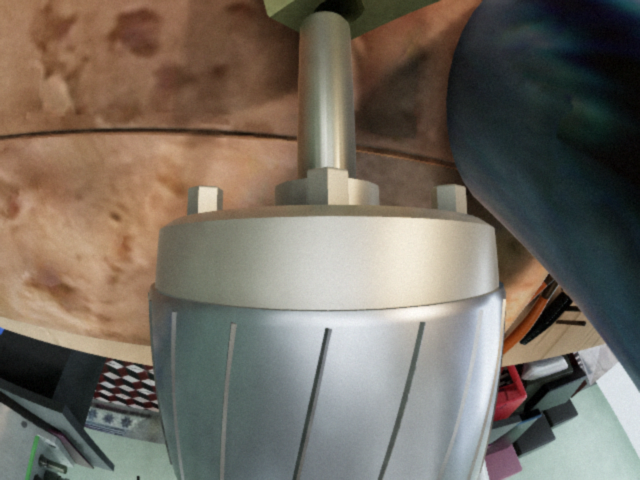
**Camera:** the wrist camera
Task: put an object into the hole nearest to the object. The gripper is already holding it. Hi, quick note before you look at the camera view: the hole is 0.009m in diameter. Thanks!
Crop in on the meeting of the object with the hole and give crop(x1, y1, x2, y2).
crop(260, 0, 520, 260)
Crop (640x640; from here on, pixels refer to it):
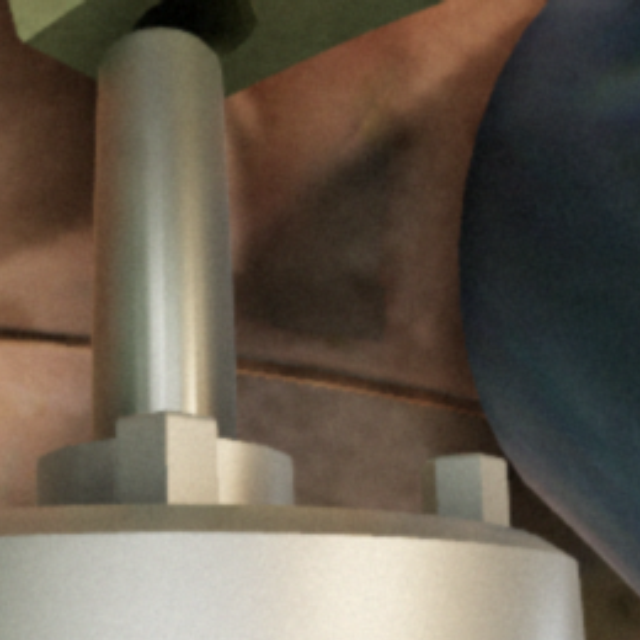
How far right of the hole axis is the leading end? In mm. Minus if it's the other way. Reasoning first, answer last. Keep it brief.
Leading end at (159, 60), hole at (194, 30)
Gap along the axis ≈ 2.6 mm
Pushed straight in, it lands at (149, 33)
Its miss has a component of 42.4 px left
Scale that way ≈ 14.71 px/mm
Offset = 42.4 / 14.71 = 2.9 mm
Answer: -2.9
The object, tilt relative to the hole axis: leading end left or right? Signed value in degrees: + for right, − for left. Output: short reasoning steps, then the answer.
Leading end at (159, 60)
30 mm back along its center line: (164, 502)
If it were straight, that would be at (295, 491)
The difference has a component of 121.8 px left
At about 17.91 px/mm, that's 121.8 / 17.91 = 6.8 mm
Its tail end leans asin(6.8 / 30) = 13° that way, so its leading end points right
Answer: 13
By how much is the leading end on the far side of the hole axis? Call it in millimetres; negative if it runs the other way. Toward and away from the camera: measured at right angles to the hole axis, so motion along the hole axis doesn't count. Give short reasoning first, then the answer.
Leading end at (159, 60), hole at (194, 30)
Gap along the axis ≈ 2.6 mm
Pushed straight in, it lands at (149, 33)
Its miss has a component of 11.0 px towards the camera
Scale that way ≈ 8.33 px/mm
Offset = 11.0 / 8.33 = 1.3 mm
Answer: -1.3
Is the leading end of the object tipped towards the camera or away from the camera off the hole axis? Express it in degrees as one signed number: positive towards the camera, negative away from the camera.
-8
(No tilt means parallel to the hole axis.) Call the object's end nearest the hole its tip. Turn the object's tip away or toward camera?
toward
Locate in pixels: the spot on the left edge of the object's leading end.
(101, 70)
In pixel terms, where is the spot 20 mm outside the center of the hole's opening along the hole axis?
(284, 281)
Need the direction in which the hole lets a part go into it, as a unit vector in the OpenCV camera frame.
[-0.26, -0.97, -0.03]
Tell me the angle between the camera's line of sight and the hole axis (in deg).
53°
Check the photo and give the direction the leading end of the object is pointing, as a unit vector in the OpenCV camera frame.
[0.00, -1.00, 0.04]
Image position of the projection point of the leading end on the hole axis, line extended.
(204, 57)
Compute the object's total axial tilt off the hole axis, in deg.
15°
